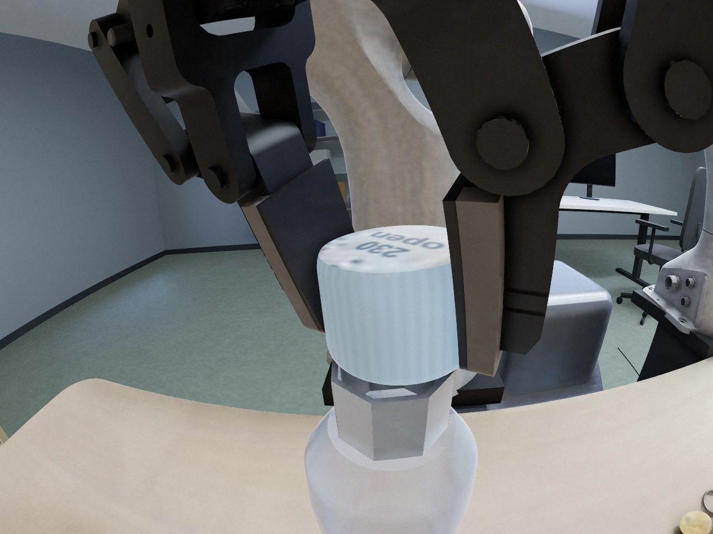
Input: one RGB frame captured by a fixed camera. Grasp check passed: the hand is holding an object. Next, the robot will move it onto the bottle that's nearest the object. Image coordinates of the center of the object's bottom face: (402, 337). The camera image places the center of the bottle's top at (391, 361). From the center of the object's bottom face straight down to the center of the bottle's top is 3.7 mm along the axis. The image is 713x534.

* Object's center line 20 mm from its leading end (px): (397, 254)
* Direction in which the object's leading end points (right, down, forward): [0.11, 0.93, 0.34]
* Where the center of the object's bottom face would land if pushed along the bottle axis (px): (402, 350)
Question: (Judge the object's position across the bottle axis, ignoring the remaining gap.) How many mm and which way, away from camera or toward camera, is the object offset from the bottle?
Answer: 4 mm away from the camera.
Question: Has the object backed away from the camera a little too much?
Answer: Yes
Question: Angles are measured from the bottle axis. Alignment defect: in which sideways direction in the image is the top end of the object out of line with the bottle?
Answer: Left
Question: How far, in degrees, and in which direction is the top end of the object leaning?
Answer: 3° to the left
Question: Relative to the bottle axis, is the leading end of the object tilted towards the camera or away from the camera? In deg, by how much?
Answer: Away, 3°
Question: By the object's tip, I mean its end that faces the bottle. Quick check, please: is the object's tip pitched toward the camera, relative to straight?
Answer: No
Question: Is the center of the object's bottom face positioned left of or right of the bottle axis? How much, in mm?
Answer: Right, 2 mm
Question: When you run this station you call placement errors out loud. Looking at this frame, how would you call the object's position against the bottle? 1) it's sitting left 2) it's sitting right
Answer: 2
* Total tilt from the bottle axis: 4°
